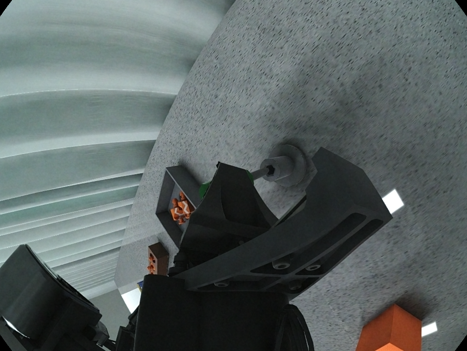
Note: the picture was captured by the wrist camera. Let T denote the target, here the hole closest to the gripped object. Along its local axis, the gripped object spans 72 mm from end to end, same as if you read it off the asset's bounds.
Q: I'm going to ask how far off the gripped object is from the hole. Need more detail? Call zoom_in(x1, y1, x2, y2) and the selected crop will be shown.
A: zoom_in(210, 100, 310, 200)
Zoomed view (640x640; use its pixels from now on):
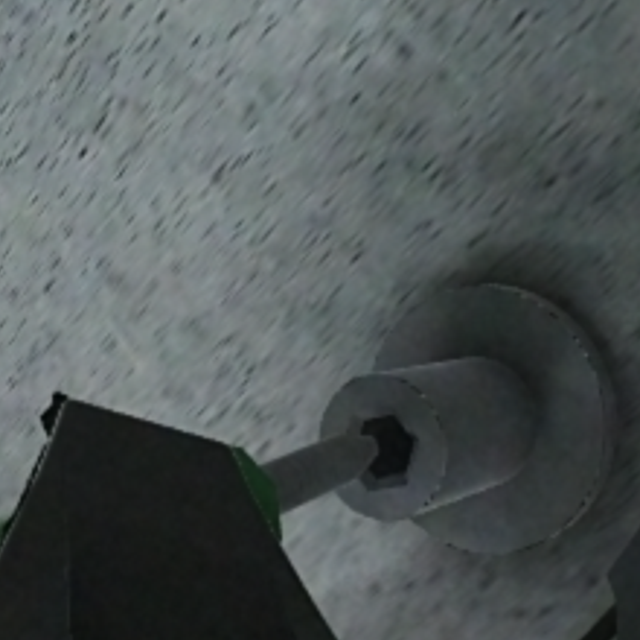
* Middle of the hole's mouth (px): (380, 448)
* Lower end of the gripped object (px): (370, 446)
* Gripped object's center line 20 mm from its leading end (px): (287, 482)
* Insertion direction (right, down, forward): [0.65, -0.16, 0.74]
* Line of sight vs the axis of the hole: 31°
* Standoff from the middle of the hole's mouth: 5.5 mm
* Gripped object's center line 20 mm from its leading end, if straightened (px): (292, 466)
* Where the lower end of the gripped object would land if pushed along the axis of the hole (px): (389, 441)
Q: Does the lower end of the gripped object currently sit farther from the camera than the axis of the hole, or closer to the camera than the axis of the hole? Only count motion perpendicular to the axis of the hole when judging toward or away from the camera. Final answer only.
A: Closer
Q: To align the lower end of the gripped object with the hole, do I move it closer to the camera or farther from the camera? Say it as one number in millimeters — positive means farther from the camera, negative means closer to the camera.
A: 1.9
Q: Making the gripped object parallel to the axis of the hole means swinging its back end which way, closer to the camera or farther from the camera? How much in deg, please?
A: Closer, 4°
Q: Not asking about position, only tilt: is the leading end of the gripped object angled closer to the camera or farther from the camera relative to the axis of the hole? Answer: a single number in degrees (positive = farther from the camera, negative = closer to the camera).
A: -4
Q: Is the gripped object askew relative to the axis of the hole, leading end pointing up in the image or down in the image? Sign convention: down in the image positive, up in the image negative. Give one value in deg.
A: -5
